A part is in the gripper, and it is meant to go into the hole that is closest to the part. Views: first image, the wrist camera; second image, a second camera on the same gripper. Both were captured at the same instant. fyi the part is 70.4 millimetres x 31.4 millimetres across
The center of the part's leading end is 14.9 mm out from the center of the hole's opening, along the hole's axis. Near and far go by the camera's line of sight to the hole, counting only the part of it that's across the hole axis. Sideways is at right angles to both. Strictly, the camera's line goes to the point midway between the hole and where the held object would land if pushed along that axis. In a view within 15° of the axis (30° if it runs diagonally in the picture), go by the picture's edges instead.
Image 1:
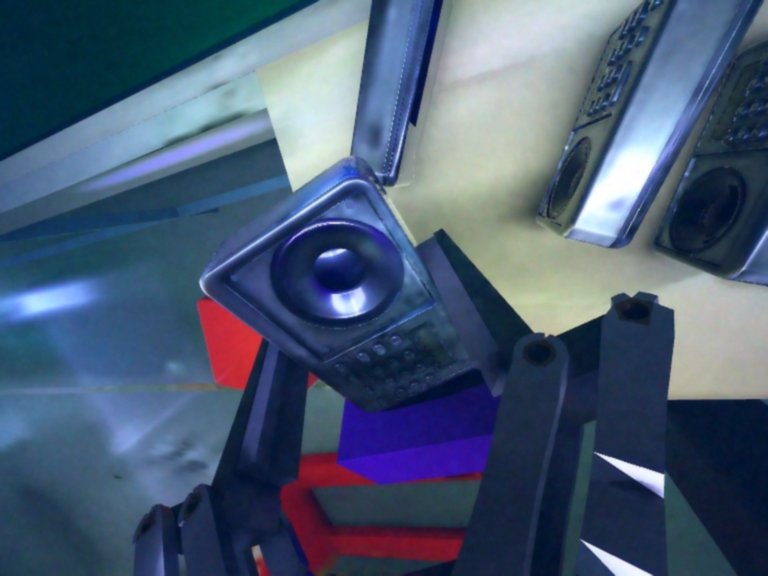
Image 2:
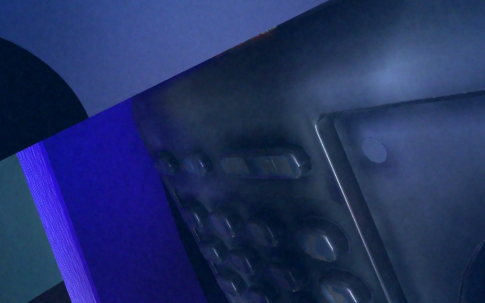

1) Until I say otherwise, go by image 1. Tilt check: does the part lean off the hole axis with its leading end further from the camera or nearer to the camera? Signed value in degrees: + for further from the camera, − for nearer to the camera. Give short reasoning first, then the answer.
Leading end at (418, 371)
50 mm back along its center line: (370, 318)
If it were straight, that would be at (368, 319)
The difference has a component of 0.3 px further from the camera
At about 1.33 px/mm, that's 0.3 / 1.33 = 0.2 mm
Its rear end leans asin(0.2 / 50) = 0° that way
So: 0
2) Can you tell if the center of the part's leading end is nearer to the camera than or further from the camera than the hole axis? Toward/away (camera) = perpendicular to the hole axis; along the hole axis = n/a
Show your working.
Image 1: leading end at (418, 371), hole at (421, 375)
Image 2: leading end at (238, 207), hole at (223, 176)
Let g be the gap along the axis, d the offset away from image 1's camera, and s the offset to the right in image 1
s ≈ 0.4 mm
In image 1 it looks 2.6 mm out along the axis: 0.62 g + 0.79 d = 2.6
In image 2 it looks 7.1 mm across the axis (down is positive): -0.82 d + 0.57 s = 7.1
Solving: g = 14.9 mm, d = -8.4 mm
So: Nearer
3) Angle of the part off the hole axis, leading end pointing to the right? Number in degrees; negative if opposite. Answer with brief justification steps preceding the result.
Leading end at (418, 371)
50 mm back along its center line: (370, 318)
If it were straight, that would be at (368, 319)
The difference has a component of 1.9 px to the right
At about 2.21 px/mm, that's 1.9 / 2.21 = 0.9 mm
Its rear end leans asin(0.9 / 50) = 1° that way, so its leading end points to the left
So: -1
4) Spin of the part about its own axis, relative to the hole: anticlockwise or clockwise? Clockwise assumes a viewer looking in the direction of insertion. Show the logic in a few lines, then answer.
Across its leading end, its midline runs from (370, 394) to (470, 346)
Matched to the hole, that would run from (370, 385) to (474, 356)
So it's rolled about 11° anticlockwise
So: Anticlockwise
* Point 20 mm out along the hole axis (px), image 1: (405, 359)
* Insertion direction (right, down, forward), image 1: [0.52, 0.64, 0.57]
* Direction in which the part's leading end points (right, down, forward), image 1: [0.51, 0.65, 0.56]
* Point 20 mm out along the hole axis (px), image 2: (266, 177)
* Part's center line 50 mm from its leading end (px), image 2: (436, 234)
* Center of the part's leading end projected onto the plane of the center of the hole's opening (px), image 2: (208, 203)
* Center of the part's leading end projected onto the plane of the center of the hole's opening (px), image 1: (430, 383)
